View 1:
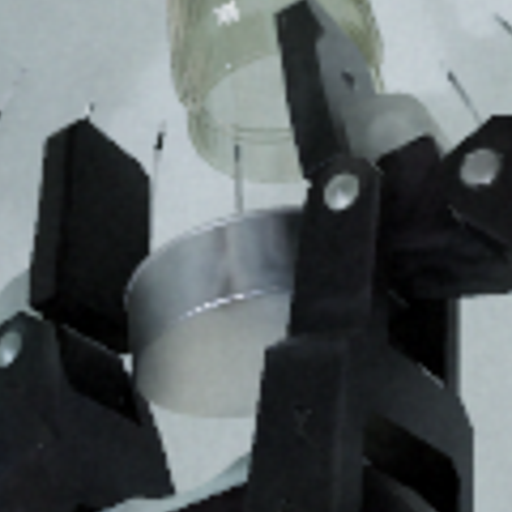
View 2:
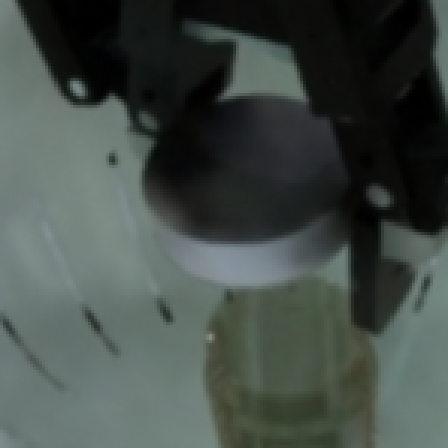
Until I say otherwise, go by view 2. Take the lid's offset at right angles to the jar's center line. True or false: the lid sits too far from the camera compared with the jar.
True
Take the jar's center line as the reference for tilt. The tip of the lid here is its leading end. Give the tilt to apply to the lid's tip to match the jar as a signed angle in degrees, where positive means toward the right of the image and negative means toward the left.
-3°
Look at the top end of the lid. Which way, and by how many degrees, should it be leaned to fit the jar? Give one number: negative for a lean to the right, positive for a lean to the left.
-3°
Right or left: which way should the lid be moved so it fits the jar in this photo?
right
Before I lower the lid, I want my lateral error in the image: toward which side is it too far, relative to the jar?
The left.
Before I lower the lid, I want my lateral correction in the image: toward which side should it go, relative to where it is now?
The right.
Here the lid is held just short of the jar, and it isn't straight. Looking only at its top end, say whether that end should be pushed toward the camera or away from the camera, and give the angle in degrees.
Away from the camera, 3°
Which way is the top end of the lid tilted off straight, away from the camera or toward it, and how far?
Toward the camera, 3 degrees
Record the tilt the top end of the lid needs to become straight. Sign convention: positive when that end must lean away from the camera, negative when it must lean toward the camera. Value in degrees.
3°
